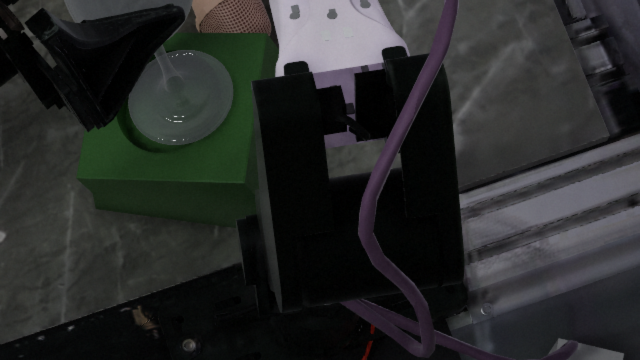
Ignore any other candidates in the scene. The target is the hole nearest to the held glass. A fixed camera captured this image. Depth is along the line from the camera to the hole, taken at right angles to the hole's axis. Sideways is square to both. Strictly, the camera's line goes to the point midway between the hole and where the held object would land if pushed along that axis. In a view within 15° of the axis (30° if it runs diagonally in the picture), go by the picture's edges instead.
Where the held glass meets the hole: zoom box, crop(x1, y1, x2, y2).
crop(10, 0, 300, 290)
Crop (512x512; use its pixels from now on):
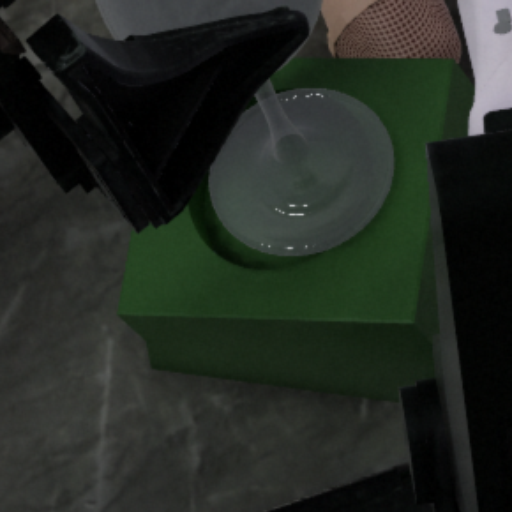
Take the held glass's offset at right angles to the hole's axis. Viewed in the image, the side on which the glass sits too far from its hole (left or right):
Right
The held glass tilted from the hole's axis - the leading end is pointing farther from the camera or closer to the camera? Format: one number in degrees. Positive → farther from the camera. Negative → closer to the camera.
-1
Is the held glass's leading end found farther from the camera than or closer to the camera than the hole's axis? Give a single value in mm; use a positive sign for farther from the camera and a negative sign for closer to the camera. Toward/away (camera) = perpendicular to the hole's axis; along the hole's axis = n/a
-10.1
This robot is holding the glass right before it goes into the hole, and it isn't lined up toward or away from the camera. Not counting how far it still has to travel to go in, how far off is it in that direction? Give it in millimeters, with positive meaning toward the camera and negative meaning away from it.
+10.1 mm
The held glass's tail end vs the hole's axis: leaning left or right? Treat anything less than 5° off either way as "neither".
right
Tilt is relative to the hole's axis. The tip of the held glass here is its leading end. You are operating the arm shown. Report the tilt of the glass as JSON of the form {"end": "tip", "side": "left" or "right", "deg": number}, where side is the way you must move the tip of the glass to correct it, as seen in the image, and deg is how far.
{"end": "tip", "side": "right", "deg": 9}
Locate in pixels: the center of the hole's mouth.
(279, 178)
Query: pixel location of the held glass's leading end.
(302, 174)
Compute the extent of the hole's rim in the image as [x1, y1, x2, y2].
[187, 88, 371, 270]
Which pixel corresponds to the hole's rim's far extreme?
(223, 115)
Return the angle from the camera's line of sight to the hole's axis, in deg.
30°
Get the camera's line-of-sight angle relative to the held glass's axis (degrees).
32°
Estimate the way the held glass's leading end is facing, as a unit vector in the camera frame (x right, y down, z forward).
[0.17, 0.45, 0.88]
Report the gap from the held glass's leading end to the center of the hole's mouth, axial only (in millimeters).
8.2 mm
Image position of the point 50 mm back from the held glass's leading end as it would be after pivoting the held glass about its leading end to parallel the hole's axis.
(256, 121)
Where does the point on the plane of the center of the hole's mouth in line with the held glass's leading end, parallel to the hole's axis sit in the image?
(310, 182)
